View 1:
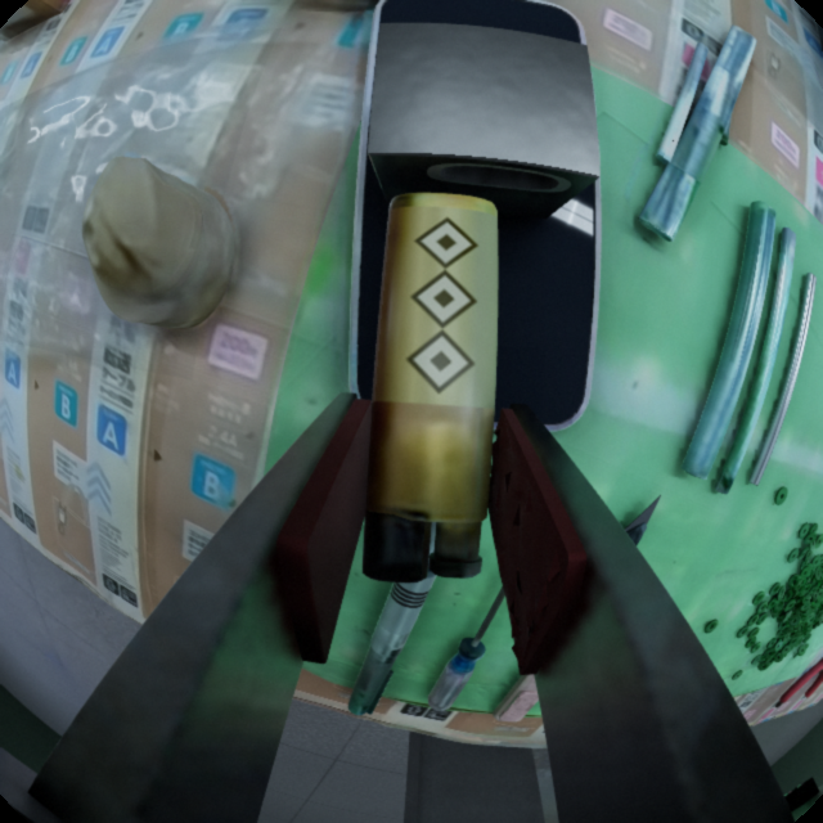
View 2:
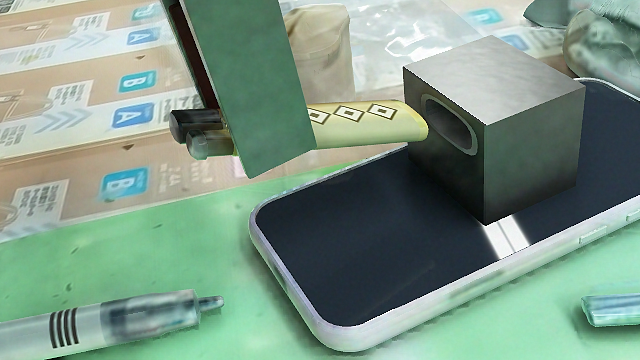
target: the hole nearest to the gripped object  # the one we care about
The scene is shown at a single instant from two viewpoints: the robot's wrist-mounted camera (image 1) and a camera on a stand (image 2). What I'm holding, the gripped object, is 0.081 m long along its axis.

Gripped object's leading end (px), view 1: (443, 202)
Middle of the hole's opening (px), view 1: (500, 177)
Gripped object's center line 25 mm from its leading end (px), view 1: (439, 303)
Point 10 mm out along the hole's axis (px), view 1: (499, 218)
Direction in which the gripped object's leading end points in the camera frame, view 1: [0.06, -1.00, 0.05]
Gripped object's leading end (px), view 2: (410, 119)
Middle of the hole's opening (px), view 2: (447, 123)
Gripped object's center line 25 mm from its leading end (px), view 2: (346, 123)
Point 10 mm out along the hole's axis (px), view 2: (422, 133)
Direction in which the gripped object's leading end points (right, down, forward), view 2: [0.89, -0.10, 0.44]
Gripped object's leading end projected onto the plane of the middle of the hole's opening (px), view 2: (427, 112)
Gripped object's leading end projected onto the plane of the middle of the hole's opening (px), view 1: (444, 175)
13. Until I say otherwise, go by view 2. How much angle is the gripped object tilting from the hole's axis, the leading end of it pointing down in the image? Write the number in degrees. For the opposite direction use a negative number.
14
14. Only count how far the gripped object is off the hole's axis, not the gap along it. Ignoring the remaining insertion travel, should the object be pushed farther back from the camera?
No.
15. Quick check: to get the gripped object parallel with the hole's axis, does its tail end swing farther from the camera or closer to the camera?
Farther
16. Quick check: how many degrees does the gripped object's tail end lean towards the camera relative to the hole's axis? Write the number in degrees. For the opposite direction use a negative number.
10
